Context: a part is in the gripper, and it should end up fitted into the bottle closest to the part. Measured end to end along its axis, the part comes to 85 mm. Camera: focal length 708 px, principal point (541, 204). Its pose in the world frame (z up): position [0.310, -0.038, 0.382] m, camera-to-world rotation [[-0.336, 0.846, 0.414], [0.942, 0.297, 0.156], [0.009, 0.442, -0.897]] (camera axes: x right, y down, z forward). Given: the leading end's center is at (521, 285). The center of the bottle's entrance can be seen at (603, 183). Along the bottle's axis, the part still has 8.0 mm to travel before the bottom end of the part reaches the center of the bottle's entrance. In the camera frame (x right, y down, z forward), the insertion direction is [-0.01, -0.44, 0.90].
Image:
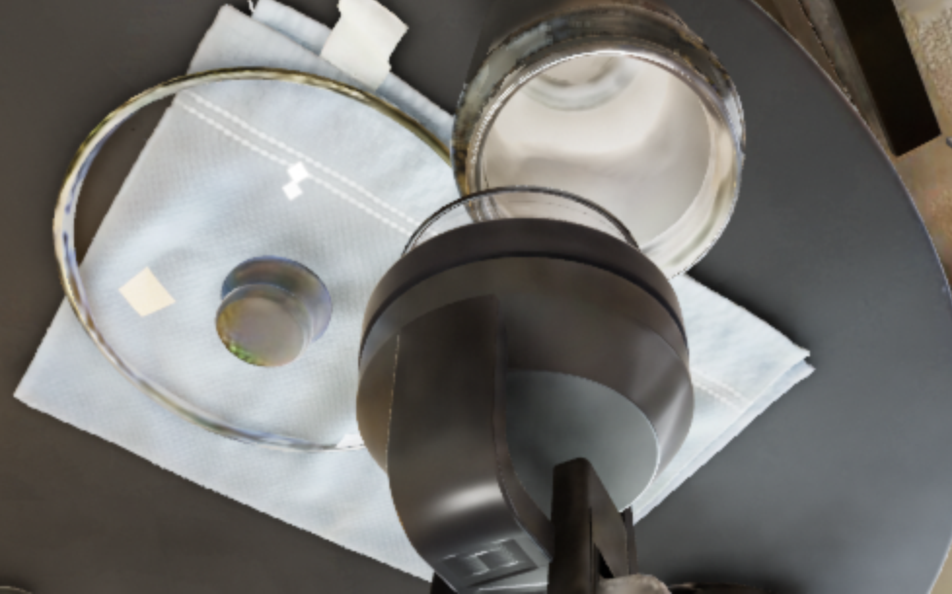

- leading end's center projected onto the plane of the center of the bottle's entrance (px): (522, 270)
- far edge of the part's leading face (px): (531, 369)
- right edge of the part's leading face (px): (645, 274)

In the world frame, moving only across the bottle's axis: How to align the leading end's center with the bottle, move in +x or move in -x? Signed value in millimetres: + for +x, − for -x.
-32.8

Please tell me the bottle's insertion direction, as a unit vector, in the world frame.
[0.00, 0.00, -1.00]

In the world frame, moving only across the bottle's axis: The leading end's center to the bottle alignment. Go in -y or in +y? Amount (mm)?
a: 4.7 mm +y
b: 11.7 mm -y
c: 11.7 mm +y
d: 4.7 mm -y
c
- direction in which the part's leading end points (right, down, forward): [-0.04, -0.57, 0.82]

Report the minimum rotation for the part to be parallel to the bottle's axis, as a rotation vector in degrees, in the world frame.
[5, -8, 0]

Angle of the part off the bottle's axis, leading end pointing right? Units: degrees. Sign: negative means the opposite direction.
-1
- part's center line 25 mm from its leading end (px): (524, 353)

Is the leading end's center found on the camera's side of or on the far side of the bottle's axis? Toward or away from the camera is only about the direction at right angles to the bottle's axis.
far side

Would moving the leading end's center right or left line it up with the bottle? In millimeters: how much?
24.1 mm right

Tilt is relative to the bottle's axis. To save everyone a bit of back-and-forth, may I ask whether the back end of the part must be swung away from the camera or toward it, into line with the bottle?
Toward

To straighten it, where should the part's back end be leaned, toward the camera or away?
It should be leaned toward the camera.
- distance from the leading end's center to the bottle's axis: 34.9 mm
